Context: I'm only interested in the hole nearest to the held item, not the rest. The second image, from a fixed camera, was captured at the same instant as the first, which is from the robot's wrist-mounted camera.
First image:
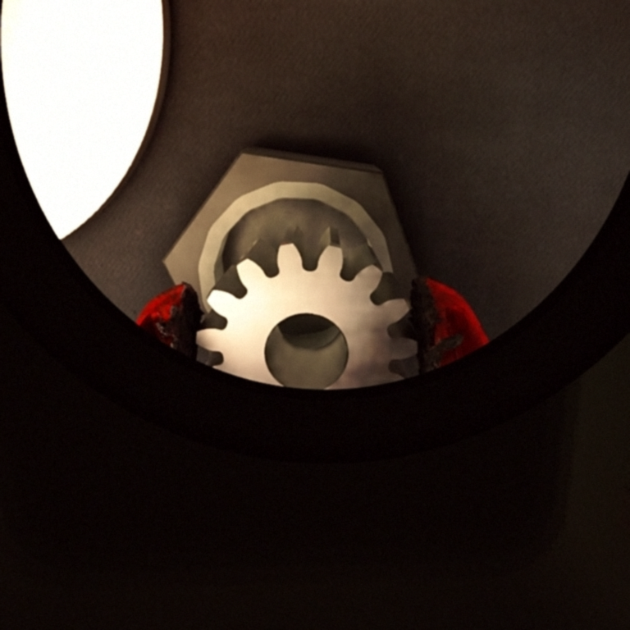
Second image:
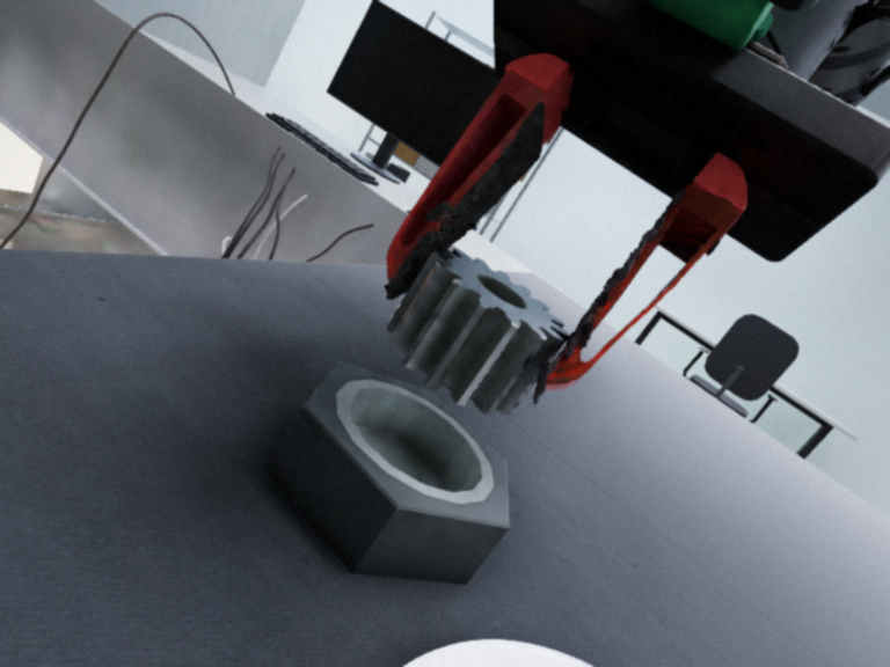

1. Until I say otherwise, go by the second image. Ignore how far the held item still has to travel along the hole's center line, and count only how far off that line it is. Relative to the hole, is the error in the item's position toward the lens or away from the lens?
Away from the lens
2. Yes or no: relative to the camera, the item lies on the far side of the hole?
Yes
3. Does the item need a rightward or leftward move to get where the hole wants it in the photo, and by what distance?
Rightward, 2.9 mm
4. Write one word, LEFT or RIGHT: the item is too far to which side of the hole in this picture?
LEFT
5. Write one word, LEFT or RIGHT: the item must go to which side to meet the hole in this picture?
RIGHT
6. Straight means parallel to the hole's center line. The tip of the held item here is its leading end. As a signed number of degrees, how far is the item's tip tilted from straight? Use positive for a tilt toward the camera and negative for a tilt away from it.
-4.1°
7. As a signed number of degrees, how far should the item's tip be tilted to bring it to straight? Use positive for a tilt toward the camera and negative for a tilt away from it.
+4.1°
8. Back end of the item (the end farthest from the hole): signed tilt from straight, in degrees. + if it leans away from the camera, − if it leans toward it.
-4.1°
